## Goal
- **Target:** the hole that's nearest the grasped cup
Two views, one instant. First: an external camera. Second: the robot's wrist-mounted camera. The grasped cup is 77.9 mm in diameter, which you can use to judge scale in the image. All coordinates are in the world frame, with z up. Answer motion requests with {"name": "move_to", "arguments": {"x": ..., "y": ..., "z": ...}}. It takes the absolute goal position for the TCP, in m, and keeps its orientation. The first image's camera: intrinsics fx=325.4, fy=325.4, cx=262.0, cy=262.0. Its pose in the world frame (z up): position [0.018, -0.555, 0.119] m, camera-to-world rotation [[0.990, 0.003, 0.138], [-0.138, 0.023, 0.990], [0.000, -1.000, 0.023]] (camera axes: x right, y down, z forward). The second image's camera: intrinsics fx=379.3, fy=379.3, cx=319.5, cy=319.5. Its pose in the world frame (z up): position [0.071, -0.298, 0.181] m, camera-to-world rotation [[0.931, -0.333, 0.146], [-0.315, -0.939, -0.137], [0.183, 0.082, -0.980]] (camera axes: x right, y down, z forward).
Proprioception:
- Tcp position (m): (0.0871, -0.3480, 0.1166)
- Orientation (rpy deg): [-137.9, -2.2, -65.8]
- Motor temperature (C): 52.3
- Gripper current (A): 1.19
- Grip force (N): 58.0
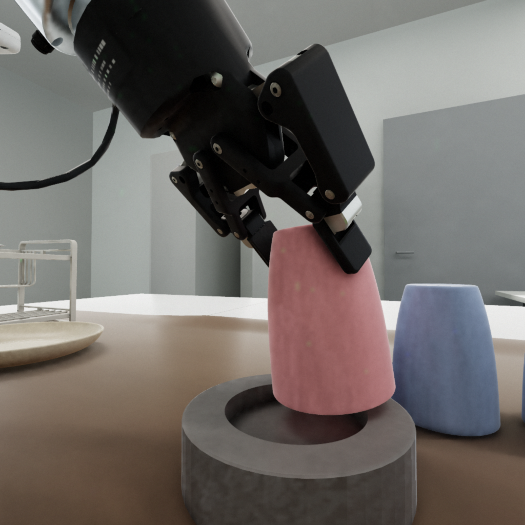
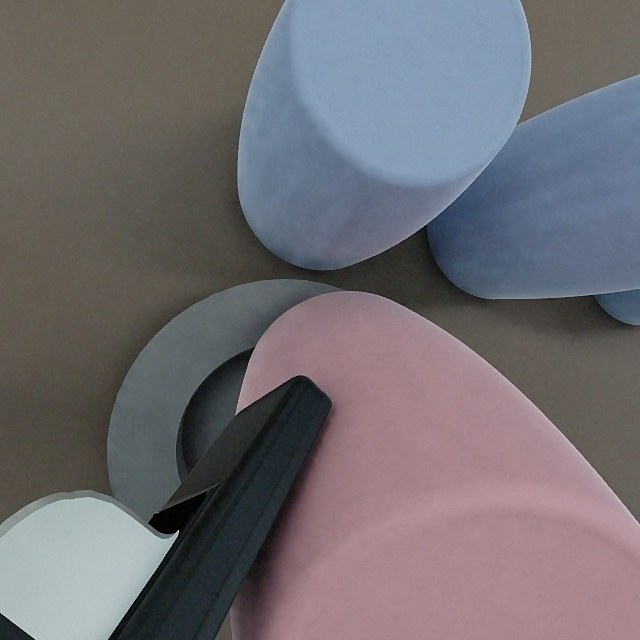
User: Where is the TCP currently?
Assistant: (0.0871, -0.3480, 0.1166)
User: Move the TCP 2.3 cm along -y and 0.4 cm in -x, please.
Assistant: {"name": "move_to", "arguments": {"x": 0.0831, "y": -0.3710, "z": 0.1166}}
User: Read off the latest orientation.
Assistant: [-137.9, -2.2, -65.8]
